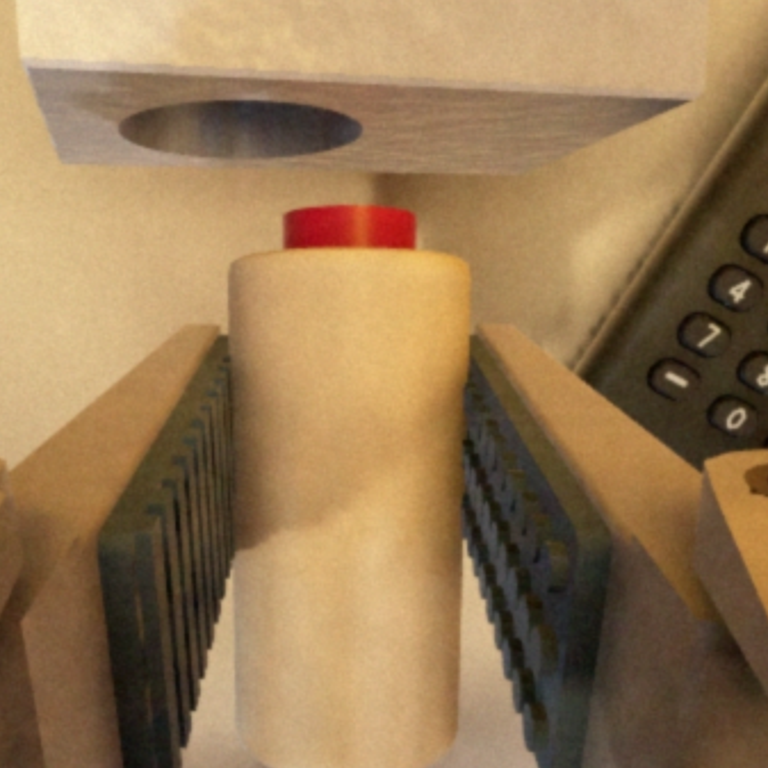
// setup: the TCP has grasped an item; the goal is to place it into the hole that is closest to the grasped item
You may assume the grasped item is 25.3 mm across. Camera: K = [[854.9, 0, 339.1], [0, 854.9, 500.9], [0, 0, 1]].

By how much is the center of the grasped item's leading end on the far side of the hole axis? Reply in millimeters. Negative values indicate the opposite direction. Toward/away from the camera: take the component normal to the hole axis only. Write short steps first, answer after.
Leading end at (349, 217), hole at (242, 133)
Gap along the axis ≈ 10.0 mm
Pushed straight in, it lands at (347, 114)
Its miss has a component of 18.1 px nearer to the camera
Scale that way ≈ 2.35 px/mm
Offset = 18.1 / 2.35 = 7.7 mm
Final answer: -7.7
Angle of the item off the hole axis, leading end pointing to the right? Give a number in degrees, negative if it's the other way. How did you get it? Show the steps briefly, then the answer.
Leading end at (349, 217)
50 mm back along its center line: (347, 675)
If it were straight, that would be at (357, 672)
The difference has a component of 10.9 px to the left
At about 8.75 px/mm, that's 10.9 / 8.75 = 1.2 mm
Its rear end leans asin(1.2 / 50) = 1° that way, so its leading end points to the right
Final answer: 1
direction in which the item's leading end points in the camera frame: [0.00, -0.99, -0.17]
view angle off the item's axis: 81°
